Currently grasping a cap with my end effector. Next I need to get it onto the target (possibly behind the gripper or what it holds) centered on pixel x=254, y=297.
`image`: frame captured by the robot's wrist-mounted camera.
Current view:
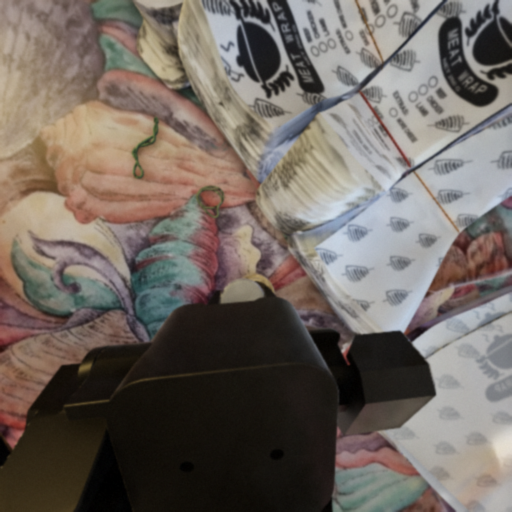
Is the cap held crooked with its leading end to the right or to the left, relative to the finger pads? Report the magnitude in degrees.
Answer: Can't tell exactly from this view: somewhere between 8° left and 27° right. A closer look or another angle would help.
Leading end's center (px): (243, 299)
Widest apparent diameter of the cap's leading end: 44 px
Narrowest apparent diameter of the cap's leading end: 43 px
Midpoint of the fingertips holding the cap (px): (240, 292)
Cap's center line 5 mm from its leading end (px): (242, 301)
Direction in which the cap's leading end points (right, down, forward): [-0.06, -0.05, 1.00]
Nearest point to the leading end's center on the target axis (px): (255, 297)
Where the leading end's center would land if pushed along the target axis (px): (243, 299)
